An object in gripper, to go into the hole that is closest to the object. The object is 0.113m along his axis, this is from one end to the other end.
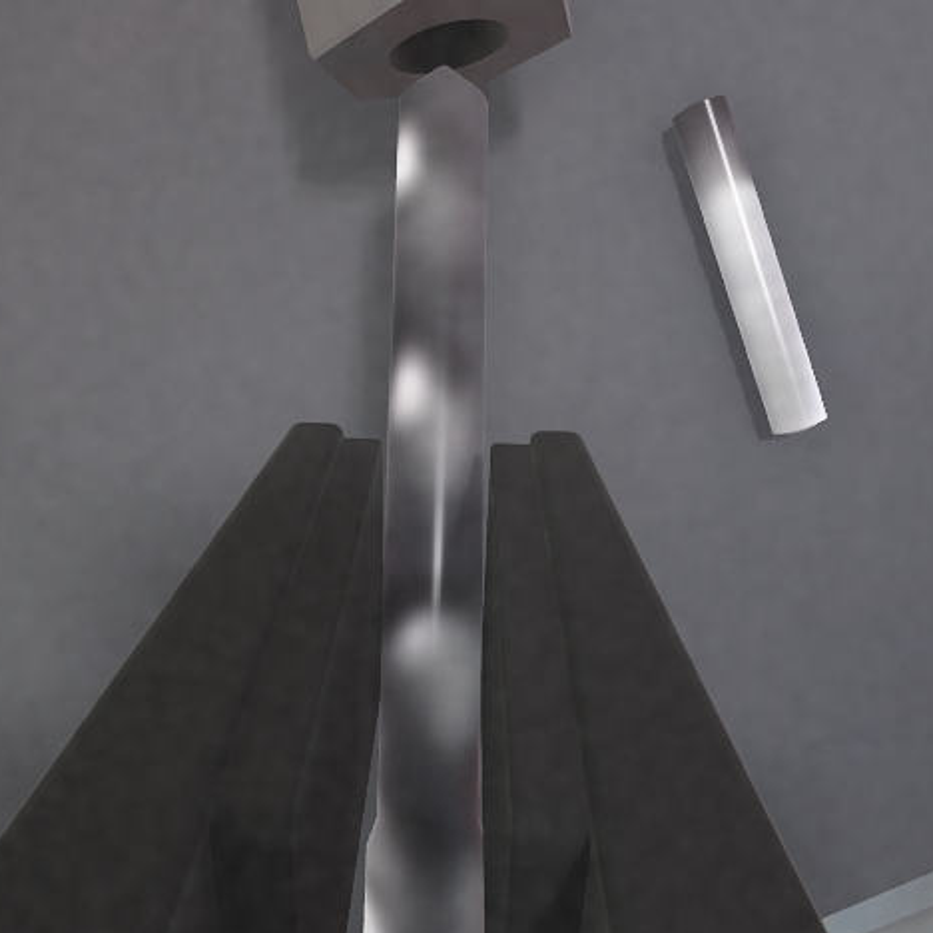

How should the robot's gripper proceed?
Swing the object's tail end 12.4° right and 14.3° away from the camera, pivoting on its leading end. Move the object 3.1 mm away from the camera. Then guide it straight in.
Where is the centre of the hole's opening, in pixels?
(448, 47)
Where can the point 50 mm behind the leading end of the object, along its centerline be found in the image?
(432, 627)
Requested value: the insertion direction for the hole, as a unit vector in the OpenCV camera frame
[-0.22, -0.97, -0.12]
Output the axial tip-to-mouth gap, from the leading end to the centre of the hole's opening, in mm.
2.8 mm
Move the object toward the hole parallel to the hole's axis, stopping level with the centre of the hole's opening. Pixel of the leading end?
(437, 36)
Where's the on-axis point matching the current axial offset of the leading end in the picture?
(455, 78)
